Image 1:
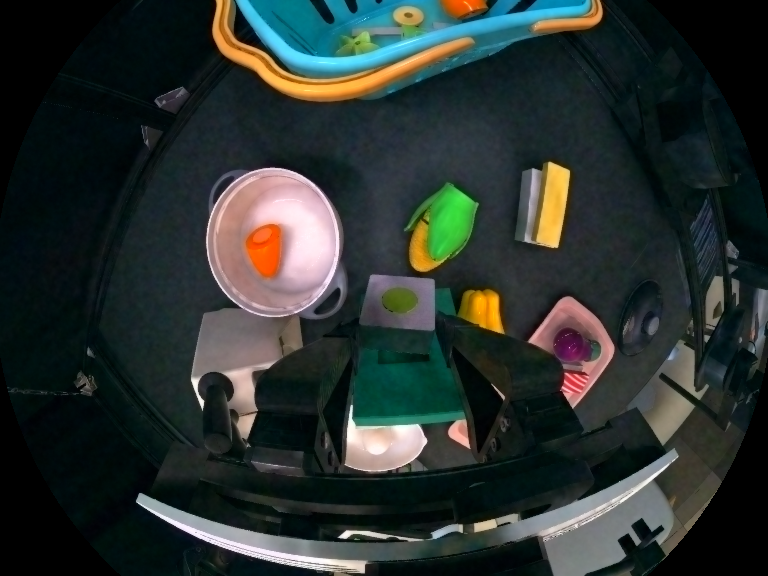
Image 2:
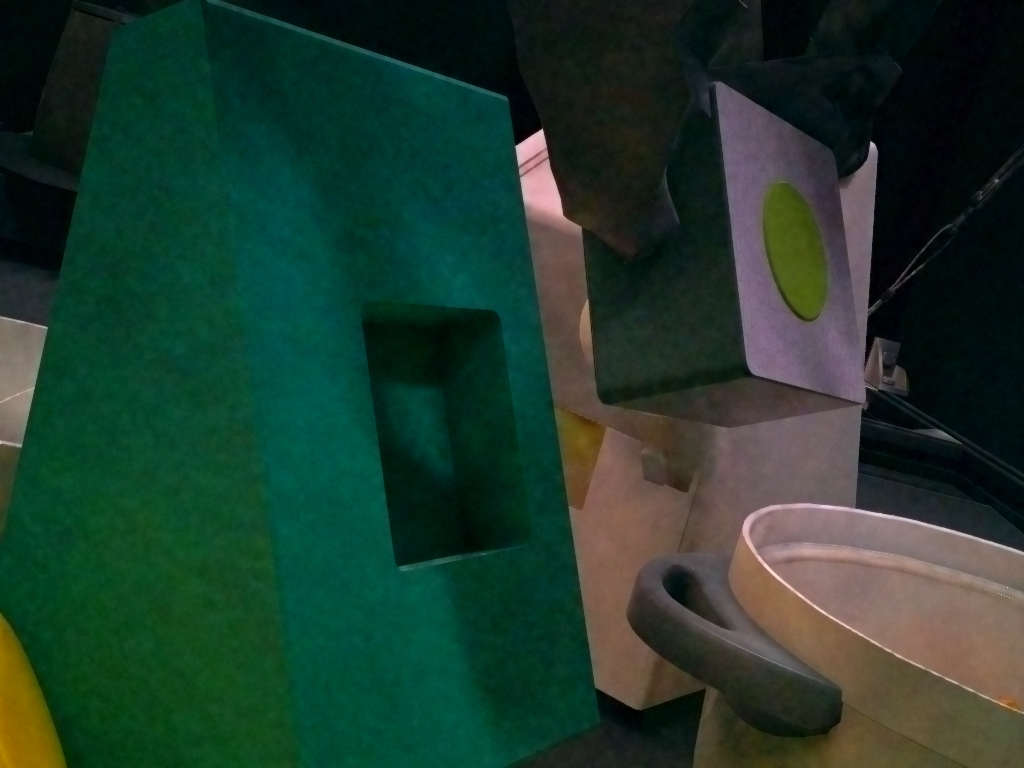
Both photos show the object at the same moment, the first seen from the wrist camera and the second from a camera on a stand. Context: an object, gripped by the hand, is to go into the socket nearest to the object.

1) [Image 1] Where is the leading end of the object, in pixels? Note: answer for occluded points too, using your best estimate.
x=398, y=325
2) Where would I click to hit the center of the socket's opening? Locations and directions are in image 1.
x=402, y=340
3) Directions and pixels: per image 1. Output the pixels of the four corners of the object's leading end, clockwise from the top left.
x=372, y=299, x=430, y=304, x=430, y=355, x=361, y=349
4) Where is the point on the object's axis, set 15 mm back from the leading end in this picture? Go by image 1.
x=399, y=307
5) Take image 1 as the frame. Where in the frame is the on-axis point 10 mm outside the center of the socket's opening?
x=401, y=331
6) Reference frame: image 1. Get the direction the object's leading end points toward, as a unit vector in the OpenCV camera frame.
[0.02, 0.73, 0.69]
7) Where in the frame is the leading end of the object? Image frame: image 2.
x=654, y=286
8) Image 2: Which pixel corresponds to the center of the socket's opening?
x=452, y=430
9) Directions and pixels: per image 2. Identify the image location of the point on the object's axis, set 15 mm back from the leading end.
x=752, y=261
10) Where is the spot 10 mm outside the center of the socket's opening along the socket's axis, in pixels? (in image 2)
x=509, y=420
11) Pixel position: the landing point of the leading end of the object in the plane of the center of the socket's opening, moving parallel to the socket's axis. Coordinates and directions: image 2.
x=444, y=332
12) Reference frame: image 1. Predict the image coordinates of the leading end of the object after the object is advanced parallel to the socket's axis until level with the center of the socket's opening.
x=401, y=358
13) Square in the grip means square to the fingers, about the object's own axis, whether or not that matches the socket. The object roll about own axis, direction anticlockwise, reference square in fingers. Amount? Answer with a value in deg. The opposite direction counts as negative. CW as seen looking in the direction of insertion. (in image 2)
-9
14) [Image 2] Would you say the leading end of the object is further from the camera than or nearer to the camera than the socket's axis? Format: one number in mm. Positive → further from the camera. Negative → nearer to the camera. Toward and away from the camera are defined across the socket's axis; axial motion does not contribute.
3.2
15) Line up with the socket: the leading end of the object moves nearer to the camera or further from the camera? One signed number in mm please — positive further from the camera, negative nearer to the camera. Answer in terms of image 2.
-3.2
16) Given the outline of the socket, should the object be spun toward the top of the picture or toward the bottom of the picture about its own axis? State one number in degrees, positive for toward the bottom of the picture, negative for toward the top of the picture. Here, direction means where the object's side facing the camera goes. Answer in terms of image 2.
8
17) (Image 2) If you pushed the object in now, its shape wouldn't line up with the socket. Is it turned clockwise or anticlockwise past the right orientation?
It's turned clockwise past it.
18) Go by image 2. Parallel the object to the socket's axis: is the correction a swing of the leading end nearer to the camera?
yes
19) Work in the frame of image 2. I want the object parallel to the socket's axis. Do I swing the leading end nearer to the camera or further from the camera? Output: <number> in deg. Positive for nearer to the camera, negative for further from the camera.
4
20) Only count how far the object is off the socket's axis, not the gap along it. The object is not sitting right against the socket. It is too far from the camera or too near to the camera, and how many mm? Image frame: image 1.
Too near to the camera, by 14.8 mm.
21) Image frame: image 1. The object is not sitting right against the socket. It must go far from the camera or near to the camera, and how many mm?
Far from the camera, by 14.8 mm.
